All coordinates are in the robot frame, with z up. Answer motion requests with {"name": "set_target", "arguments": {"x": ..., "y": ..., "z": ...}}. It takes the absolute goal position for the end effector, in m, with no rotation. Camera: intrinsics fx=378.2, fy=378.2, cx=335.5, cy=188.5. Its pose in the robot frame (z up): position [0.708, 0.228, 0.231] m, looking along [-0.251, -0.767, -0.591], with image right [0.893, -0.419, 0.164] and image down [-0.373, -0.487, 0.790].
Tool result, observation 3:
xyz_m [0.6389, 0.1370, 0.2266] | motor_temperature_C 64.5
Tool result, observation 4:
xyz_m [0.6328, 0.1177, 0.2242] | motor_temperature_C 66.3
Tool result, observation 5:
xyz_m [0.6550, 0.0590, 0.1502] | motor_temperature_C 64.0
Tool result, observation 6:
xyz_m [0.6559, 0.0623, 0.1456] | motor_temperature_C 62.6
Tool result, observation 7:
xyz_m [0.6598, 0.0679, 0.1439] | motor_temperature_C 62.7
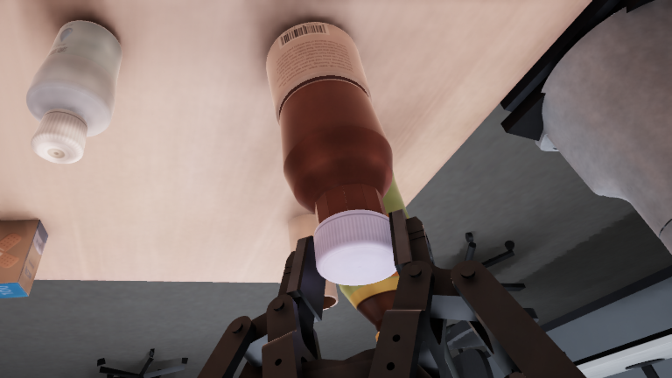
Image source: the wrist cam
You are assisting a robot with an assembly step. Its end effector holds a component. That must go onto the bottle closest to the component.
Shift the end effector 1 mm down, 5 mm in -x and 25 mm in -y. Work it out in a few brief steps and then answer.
Now at [0.6598, 0.0679, 0.1439]
Move by [-0.0050, -0.0250, -0.0010]
x: 0.6598 - 0.0050 = 0.6548
y: 0.0679 - 0.0250 = 0.0429
z: 0.1439 - 0.0010 = 0.1429
So: {"name": "set_target", "arguments": {"x": 0.6548, "y": 0.0429, "z": 0.1429}}
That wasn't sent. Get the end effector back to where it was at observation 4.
{"name": "set_target", "arguments": {"x": 0.6328, "y": 0.1177, "z": 0.2242}}
